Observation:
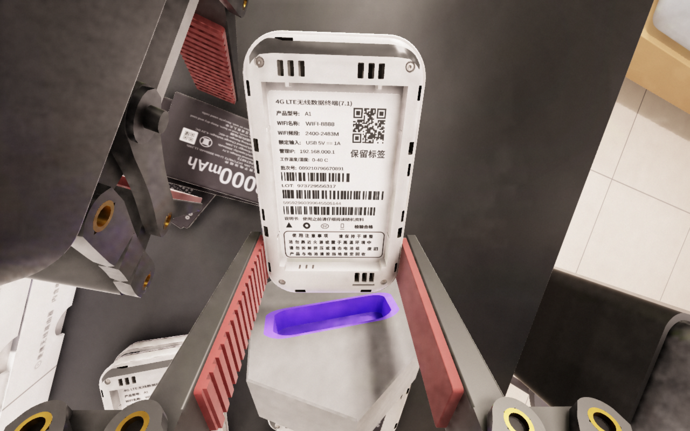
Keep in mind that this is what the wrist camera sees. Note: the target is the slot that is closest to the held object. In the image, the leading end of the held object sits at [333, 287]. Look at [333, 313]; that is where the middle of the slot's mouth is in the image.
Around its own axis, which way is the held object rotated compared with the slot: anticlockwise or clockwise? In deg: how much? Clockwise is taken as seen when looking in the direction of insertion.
11 deg clockwise
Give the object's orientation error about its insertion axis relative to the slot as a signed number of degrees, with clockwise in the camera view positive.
11°
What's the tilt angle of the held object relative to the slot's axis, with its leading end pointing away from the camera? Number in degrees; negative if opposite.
-8
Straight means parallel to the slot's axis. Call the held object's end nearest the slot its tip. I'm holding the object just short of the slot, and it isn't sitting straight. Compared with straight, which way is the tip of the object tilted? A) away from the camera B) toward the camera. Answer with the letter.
B
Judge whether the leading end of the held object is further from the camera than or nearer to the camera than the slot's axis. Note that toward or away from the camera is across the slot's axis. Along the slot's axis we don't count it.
further
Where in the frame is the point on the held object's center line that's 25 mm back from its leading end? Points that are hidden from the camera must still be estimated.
[333, 246]
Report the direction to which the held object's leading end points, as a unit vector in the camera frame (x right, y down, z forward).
[-0.03, 0.90, 0.45]
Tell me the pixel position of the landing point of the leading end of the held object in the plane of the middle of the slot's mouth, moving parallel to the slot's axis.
[333, 309]
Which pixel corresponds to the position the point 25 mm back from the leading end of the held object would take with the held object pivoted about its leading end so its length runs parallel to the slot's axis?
[333, 250]
